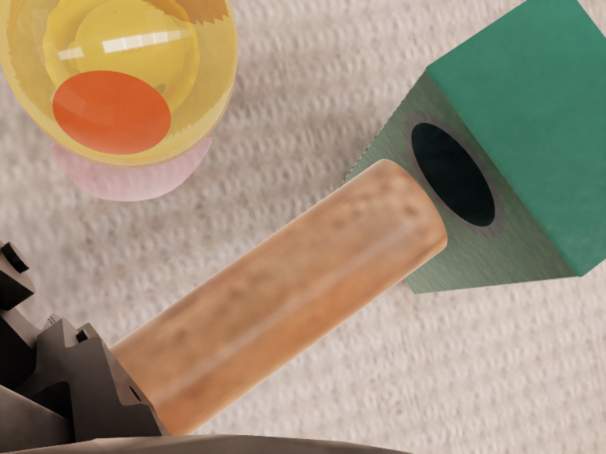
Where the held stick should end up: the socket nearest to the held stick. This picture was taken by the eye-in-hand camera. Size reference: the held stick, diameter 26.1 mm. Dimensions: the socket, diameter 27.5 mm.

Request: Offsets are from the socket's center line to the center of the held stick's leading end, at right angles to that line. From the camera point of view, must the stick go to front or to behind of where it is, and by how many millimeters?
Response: To front, 11 mm
